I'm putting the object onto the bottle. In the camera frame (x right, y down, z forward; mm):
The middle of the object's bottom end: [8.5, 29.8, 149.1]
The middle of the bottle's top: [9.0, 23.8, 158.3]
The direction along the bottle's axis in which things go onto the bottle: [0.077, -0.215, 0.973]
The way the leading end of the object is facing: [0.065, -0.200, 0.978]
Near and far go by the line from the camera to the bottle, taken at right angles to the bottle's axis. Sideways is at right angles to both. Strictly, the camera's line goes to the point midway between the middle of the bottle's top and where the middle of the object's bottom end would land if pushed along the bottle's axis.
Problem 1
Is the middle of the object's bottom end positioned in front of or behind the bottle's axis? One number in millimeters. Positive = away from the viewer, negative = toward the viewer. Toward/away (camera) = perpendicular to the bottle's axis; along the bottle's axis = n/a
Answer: 4
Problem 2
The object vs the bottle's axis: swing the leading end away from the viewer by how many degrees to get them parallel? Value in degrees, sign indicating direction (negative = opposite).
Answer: -1
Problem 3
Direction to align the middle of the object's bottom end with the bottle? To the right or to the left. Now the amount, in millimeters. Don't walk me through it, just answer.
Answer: Left, 1 mm
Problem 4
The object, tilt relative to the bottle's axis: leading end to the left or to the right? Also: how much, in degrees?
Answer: Left, 1°
